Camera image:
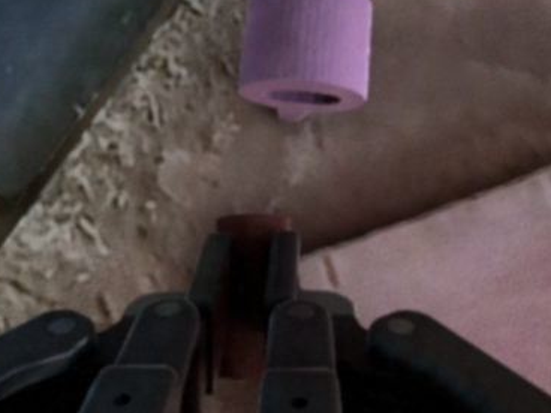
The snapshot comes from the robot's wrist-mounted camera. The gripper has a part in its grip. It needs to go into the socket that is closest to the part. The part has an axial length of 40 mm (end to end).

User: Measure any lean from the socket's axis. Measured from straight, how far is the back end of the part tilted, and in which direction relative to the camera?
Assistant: 3.4°, toward the camera

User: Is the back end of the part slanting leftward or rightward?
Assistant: It slants rightward.

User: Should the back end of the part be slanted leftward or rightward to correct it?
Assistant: It should be slanted leftward.

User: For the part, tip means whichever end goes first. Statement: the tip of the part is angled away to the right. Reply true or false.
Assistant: false

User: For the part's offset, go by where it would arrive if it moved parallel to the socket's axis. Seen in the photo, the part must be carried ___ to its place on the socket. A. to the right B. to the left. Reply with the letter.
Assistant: A

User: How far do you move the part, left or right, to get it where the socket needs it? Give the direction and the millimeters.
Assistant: 10.7 mm right

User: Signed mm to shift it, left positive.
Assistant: -10.7 mm

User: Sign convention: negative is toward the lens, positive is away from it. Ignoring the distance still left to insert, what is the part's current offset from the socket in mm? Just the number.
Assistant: -7.0

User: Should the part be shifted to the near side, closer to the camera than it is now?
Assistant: No
